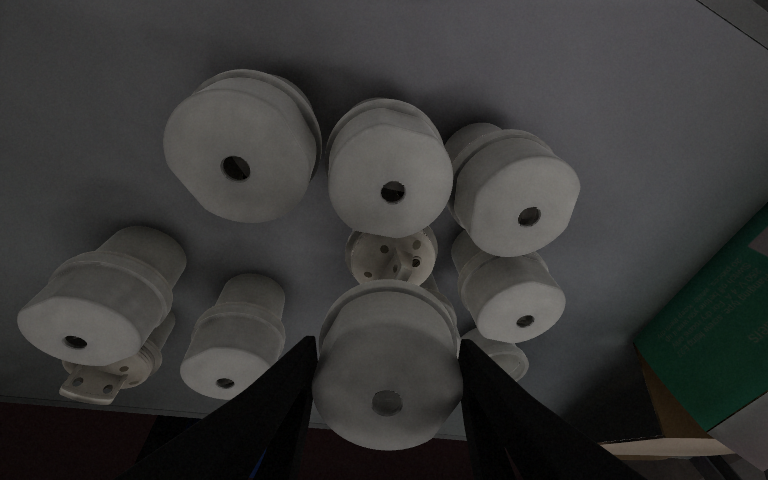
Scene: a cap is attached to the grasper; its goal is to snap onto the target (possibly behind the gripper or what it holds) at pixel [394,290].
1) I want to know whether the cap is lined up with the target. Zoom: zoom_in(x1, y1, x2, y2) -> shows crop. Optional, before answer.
zoom_in(260, 200, 540, 480)
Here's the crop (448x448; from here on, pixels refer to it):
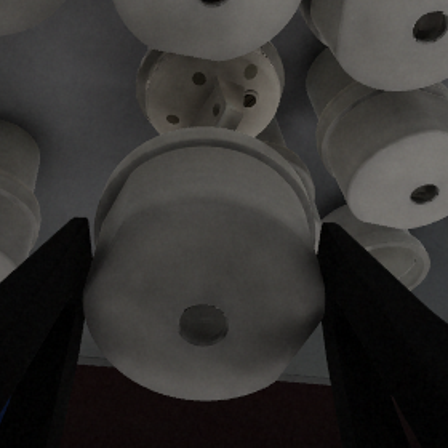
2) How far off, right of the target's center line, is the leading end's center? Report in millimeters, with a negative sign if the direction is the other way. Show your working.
Leading end at (204, 224), target at (215, 144)
Gap along the axis ≈ 26.8 mm
Pushed straight on, it lands at (194, 146)
Its miss has a component of 21.2 px left
Scale that way ≈ 3.55 px/mm
Offset = 21.2 / 3.55 = 6.0 mm
So: -6.0
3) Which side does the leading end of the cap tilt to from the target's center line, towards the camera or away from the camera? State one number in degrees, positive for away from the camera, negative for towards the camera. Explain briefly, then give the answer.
If it were straight, the cap would be seen about 52° from end-on
It's seen about 34° from end-on
Its back end leans 52 - 34 = 18° towards the camera, so its leading end points away from the camera
So: +18
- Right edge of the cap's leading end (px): (311, 211)
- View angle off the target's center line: 44°
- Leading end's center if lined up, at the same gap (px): (229, 221)
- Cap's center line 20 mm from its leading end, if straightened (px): (214, 303)
